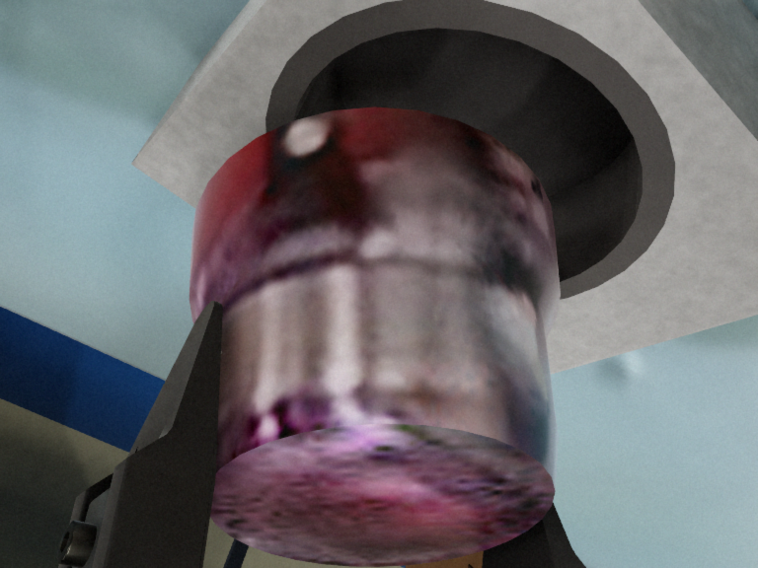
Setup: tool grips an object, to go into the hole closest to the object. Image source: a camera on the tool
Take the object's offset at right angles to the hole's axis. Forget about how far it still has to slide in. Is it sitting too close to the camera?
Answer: No

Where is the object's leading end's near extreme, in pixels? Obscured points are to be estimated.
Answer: [406, 108]

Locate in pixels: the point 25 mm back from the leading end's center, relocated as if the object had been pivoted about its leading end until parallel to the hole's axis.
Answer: [342, 344]

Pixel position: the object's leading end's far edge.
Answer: [351, 355]

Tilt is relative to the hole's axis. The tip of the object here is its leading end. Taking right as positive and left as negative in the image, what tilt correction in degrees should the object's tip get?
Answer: 15.5°

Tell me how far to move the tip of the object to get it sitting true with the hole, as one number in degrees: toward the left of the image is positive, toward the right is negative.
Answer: -15.5°

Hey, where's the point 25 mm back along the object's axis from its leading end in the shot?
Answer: [376, 343]

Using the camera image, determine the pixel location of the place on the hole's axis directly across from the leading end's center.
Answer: [436, 256]

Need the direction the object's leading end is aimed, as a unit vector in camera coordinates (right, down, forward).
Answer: [-0.02, -0.77, 0.64]

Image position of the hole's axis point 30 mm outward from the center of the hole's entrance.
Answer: [429, 279]

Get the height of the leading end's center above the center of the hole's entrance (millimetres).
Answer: 23.2

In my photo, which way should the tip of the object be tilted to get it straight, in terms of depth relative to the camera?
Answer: Toward the camera

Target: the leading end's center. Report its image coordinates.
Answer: [374, 255]

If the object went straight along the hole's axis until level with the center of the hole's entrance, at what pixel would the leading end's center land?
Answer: [398, 185]

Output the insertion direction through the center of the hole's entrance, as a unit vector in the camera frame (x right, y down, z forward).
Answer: [0.26, -0.78, 0.57]

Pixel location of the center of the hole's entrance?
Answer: [456, 184]
